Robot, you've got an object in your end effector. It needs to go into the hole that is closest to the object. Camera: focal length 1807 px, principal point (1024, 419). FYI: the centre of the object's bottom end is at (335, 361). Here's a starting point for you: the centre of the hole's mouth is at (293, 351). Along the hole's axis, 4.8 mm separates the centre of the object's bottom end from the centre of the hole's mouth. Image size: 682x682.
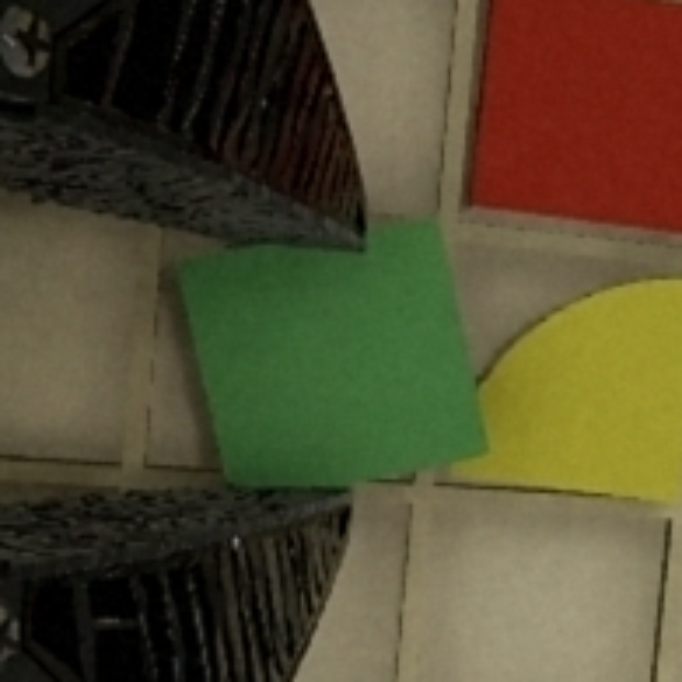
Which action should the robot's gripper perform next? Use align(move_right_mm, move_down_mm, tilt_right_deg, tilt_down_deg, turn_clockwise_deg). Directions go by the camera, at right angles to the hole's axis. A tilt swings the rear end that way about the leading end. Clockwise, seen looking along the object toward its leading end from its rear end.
align(-4.2, -0.8, -3, 7, 17)

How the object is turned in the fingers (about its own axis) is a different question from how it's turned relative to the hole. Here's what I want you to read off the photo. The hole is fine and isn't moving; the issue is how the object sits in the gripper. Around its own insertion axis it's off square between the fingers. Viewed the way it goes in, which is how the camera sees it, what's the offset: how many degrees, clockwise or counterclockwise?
15 degrees counterclockwise

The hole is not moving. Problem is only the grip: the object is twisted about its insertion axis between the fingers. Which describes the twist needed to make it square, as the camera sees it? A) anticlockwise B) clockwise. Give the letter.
B

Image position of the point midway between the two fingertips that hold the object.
(320, 369)

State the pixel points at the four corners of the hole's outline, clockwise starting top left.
(162, 206), (438, 237), (415, 486), (141, 469)

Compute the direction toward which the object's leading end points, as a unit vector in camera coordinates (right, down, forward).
[-0.42, -0.02, 0.91]

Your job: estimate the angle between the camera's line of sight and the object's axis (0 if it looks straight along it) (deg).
4°

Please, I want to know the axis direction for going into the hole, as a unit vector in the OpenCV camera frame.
[-0.38, -0.13, 0.92]

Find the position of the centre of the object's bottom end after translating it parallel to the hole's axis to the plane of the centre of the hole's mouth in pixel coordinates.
(334, 356)
